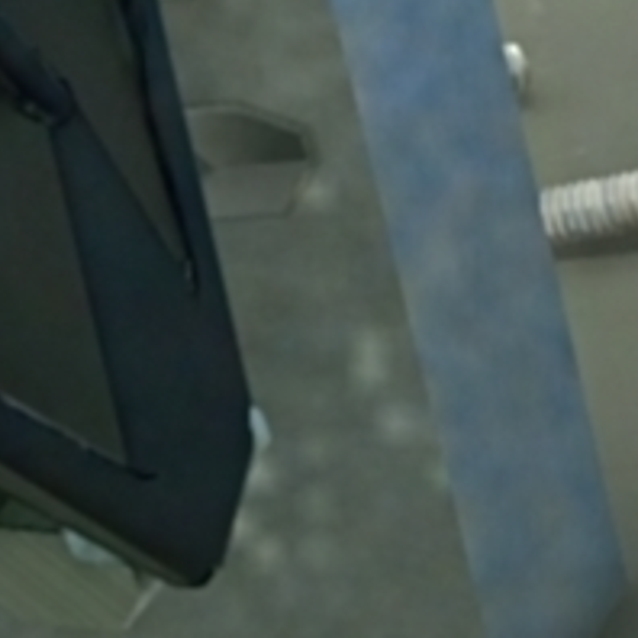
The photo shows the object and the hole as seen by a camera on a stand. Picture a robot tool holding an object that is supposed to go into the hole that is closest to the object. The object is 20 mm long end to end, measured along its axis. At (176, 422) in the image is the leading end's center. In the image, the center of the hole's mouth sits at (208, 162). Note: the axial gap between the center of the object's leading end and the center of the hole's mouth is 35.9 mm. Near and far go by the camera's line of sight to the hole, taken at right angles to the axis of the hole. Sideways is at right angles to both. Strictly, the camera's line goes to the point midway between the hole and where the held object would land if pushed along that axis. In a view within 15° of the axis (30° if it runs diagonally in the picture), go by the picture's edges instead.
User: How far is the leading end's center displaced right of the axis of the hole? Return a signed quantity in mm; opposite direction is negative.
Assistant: 12.7
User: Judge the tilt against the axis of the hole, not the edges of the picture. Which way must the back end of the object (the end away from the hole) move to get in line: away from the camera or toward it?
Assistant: Toward it
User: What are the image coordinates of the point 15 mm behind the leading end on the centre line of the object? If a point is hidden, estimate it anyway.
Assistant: (75, 541)
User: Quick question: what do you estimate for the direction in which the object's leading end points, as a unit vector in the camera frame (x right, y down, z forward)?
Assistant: [0.51, -0.53, 0.68]
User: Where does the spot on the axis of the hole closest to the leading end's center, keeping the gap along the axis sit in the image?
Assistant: (36, 340)
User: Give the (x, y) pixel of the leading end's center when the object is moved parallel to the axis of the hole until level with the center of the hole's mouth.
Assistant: (337, 236)
